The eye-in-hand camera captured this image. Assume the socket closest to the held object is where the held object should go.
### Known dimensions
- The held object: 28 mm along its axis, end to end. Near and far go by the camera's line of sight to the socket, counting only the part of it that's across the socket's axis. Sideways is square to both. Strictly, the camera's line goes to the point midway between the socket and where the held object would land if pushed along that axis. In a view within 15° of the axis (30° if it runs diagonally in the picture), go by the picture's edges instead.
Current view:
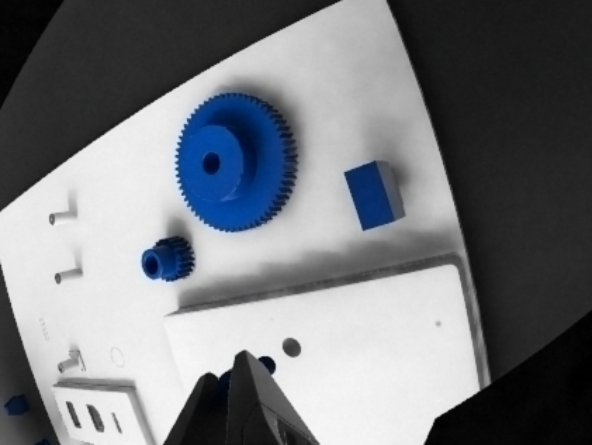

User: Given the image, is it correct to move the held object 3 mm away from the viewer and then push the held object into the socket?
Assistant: Not yet. Swing the held object's rear end 14 deg away from the viewer, pivoting on its leading end. Then make that move, and guide it straight in.
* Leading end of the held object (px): (266, 365)
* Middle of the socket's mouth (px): (291, 347)
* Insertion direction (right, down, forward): [0.51, -0.15, 0.85]
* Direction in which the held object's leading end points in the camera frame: [0.34, -0.01, 0.94]
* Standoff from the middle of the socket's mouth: 24 mm
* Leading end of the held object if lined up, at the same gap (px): (261, 369)
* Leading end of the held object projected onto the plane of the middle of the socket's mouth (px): (295, 343)
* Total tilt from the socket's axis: 14 deg
